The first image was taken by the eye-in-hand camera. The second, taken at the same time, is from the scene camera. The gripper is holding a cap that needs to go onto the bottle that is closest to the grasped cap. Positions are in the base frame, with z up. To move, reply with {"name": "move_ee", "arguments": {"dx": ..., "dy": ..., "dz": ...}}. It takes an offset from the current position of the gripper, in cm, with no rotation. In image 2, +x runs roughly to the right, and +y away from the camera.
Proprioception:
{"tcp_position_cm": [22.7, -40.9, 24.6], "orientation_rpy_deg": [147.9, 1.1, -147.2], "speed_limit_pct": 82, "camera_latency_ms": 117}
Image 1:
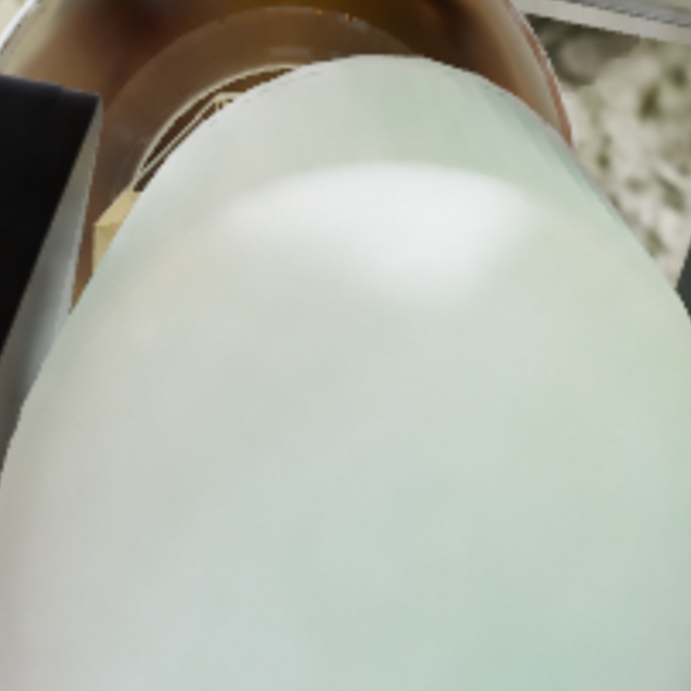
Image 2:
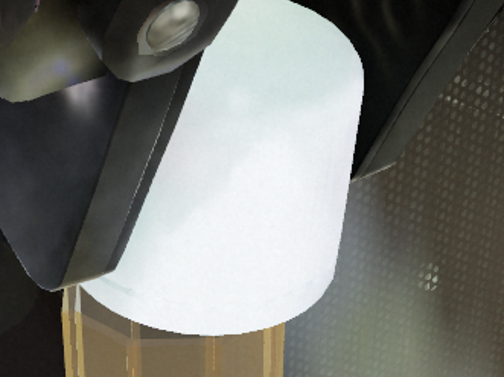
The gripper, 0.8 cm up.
{"name": "move_ee", "arguments": {"dx": 0.0, "dy": 0.0, "dz": 0.8}}
